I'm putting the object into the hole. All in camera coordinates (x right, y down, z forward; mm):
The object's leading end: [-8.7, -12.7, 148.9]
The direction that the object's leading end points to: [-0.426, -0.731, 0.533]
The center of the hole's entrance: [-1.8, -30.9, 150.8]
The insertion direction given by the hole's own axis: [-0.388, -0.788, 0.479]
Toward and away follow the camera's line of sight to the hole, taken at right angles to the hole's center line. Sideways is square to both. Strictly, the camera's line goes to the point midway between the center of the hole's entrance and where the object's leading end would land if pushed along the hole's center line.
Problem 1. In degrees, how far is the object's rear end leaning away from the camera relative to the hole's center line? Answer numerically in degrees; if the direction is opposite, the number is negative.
-3.6
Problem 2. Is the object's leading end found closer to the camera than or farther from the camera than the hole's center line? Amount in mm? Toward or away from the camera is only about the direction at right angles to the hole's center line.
farther, 4.1 mm
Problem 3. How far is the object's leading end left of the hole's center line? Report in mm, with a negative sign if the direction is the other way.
+14.4
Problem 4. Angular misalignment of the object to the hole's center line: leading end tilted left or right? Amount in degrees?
left, 3.5°
